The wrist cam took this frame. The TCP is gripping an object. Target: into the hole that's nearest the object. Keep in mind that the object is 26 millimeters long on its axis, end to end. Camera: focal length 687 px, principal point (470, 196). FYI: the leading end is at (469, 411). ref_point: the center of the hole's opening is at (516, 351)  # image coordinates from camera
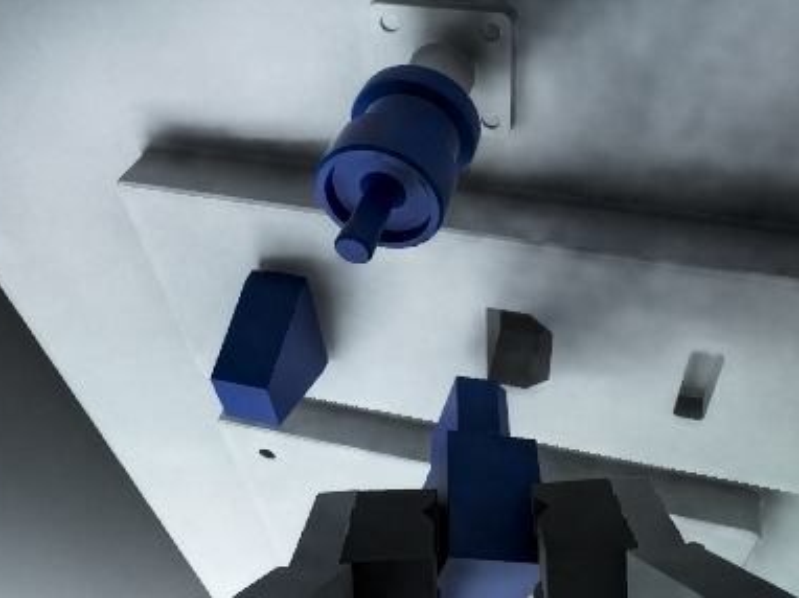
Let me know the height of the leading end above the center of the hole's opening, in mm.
9.1
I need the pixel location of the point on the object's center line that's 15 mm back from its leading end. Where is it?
(473, 509)
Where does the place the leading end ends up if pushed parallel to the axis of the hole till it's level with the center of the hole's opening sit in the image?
(481, 363)
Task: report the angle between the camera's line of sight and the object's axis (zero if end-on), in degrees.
56
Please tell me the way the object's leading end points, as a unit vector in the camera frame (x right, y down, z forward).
[-0.04, -0.63, 0.78]
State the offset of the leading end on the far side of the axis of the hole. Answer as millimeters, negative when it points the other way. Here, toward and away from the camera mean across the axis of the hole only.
5.4
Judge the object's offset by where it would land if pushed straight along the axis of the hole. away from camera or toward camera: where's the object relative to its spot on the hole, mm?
away from camera, 5.4 mm
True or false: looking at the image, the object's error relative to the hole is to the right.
False
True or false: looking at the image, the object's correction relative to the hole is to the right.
True
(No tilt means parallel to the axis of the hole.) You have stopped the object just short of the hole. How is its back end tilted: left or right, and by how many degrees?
Right, 15°
